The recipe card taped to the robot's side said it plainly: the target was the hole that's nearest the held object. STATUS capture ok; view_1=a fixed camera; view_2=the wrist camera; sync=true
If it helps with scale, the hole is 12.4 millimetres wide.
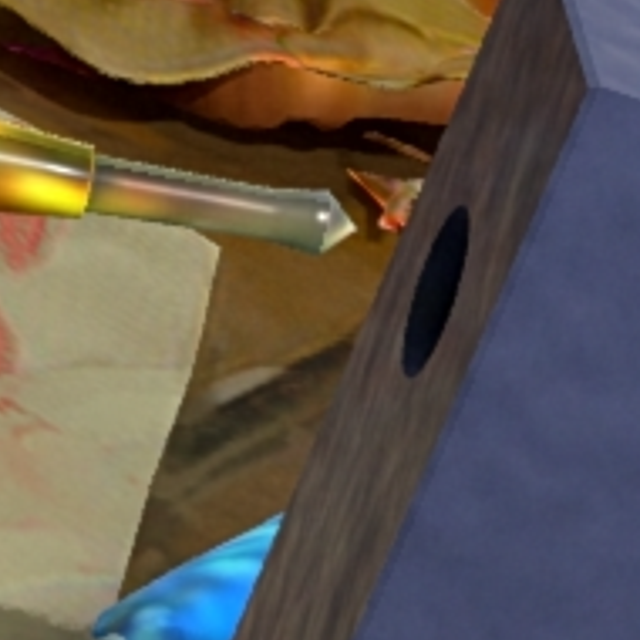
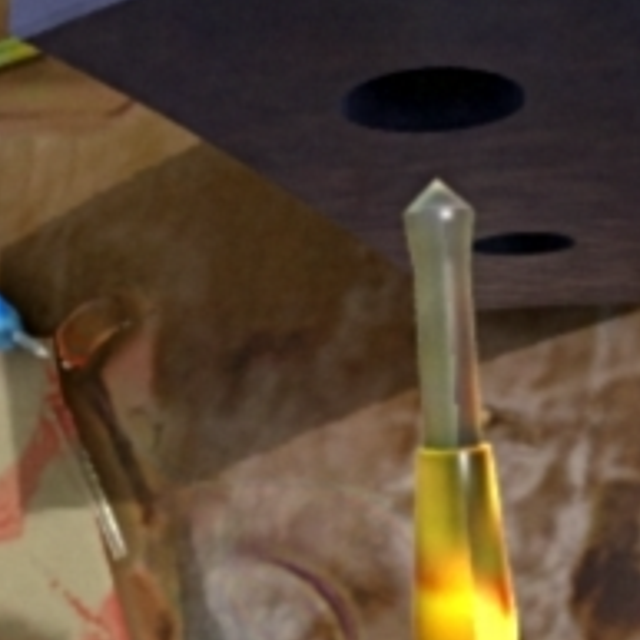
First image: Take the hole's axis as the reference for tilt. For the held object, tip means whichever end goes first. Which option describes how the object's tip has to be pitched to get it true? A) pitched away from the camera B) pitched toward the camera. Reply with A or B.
A

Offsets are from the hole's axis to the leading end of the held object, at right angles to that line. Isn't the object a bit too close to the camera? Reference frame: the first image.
Yes

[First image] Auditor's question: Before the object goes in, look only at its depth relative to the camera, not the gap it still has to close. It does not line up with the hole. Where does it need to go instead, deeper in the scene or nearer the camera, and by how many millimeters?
Deeper in the scene, 1.5 mm

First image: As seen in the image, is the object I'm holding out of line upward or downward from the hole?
upward

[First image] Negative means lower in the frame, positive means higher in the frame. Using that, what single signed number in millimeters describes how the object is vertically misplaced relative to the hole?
+2.4 mm

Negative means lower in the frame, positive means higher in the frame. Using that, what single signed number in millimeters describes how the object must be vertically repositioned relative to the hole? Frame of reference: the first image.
-2.4 mm

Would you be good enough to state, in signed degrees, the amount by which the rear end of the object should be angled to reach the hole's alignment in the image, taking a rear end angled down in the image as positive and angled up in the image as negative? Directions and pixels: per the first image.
-8°

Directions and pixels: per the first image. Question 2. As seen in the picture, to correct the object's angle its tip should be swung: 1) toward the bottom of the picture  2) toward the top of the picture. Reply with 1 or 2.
1
